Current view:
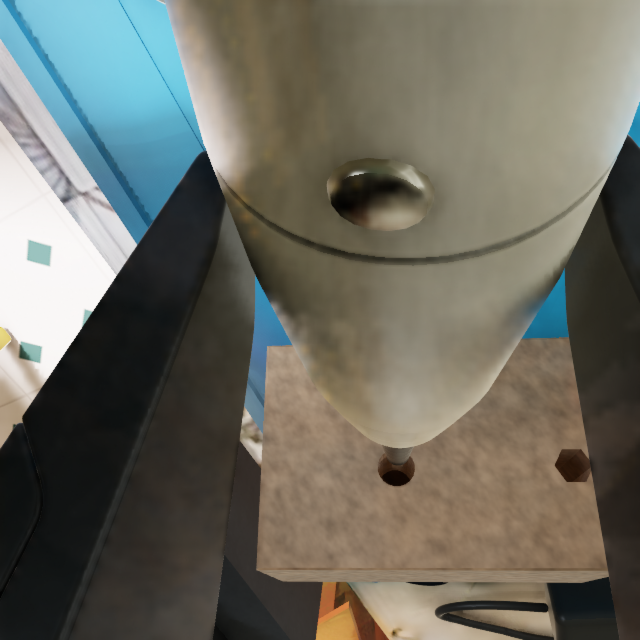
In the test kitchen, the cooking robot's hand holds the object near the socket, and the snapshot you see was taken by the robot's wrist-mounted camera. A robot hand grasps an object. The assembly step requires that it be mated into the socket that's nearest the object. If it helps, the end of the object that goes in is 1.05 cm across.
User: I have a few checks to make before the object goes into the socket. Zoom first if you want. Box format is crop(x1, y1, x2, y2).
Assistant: crop(320, 420, 440, 540)
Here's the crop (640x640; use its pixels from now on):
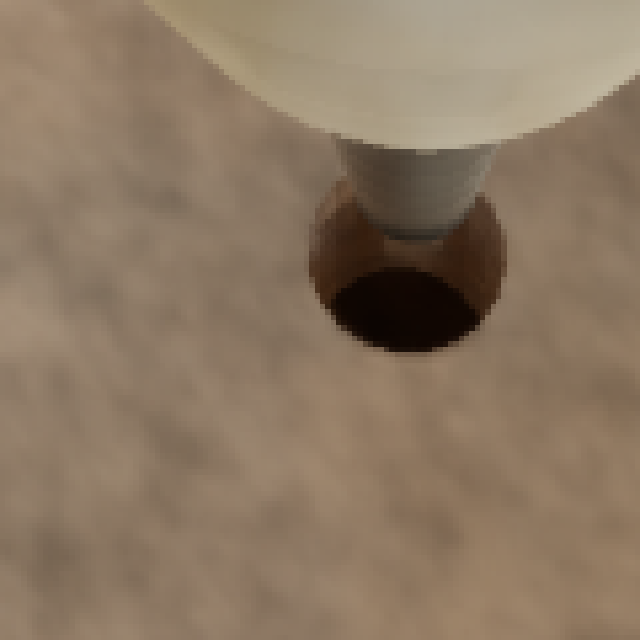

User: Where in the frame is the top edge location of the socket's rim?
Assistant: (401, 155)

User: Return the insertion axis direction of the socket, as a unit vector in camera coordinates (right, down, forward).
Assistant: [0.09, 0.43, 0.90]

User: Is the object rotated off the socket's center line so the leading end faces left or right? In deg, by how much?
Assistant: 0.4 deg right

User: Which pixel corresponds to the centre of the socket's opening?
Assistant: (406, 253)

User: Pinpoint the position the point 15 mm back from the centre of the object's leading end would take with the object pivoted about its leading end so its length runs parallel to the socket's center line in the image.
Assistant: (418, 102)

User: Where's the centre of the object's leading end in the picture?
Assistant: (414, 180)

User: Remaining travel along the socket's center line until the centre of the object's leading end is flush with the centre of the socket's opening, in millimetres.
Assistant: Hard to tell from nearly end-on: about 17 to 38 mm. A side view would settle it.

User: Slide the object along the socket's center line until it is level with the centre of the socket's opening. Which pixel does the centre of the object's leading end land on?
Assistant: (408, 291)

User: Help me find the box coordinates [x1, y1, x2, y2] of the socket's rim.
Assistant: [307, 156, 506, 353]

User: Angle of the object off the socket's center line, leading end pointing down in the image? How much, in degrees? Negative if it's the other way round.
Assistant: -0.4

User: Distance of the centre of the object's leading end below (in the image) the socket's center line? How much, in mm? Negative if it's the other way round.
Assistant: 2.2

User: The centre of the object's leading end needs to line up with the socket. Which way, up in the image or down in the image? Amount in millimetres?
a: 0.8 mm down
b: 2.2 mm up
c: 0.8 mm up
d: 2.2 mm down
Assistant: b

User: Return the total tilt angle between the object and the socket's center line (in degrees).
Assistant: 0.6
